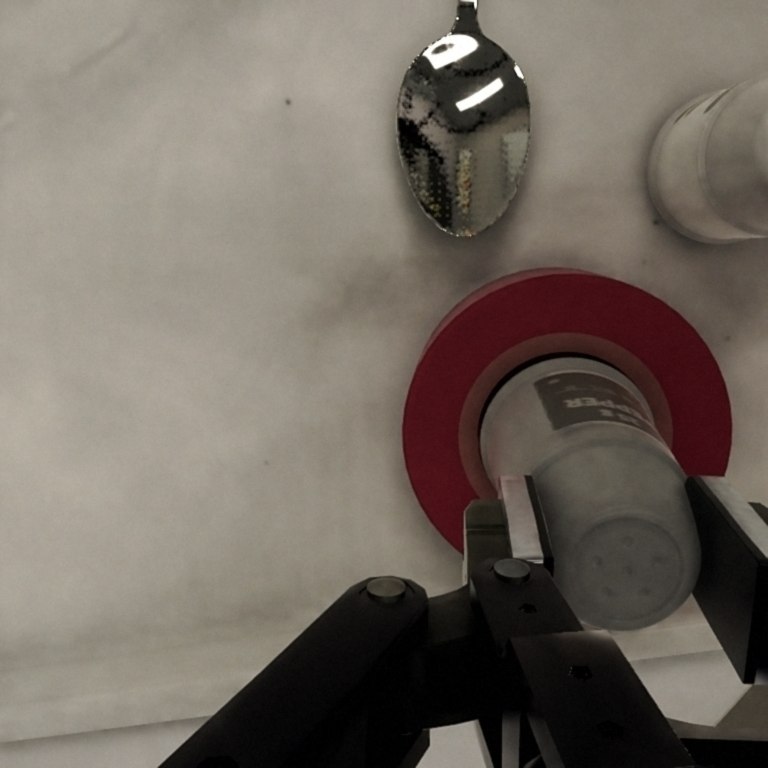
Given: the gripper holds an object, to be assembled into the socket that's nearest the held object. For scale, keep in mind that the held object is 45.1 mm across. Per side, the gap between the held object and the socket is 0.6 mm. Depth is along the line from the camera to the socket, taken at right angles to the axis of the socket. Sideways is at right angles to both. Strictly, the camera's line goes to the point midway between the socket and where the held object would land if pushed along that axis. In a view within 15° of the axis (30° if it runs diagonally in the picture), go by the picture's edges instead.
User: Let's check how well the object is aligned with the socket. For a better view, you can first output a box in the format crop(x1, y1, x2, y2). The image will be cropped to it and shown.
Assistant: crop(370, 240, 740, 610)
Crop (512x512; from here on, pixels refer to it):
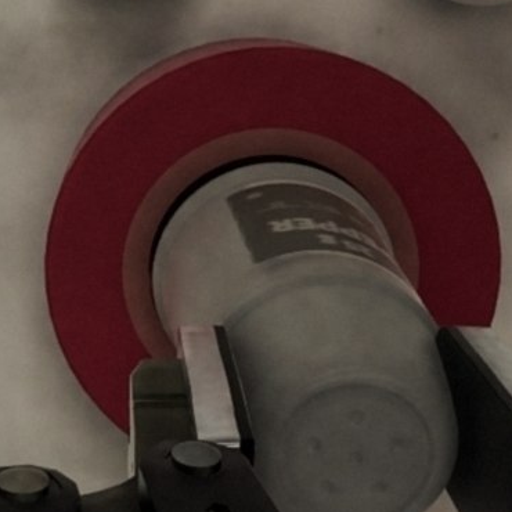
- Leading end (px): x=271, y=276
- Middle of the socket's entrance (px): x=268, y=273
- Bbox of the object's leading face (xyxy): [153, 162, 391, 385]
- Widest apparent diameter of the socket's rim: 244 px
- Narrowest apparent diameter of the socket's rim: 231 px
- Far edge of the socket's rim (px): x=319, y=376
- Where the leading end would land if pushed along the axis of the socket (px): x=269, y=272
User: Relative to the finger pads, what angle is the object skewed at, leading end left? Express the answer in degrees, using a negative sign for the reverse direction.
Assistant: 0
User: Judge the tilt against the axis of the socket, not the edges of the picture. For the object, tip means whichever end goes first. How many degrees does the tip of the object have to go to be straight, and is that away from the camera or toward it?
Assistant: 4°, away from the camera
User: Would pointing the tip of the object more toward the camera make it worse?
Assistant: Yes
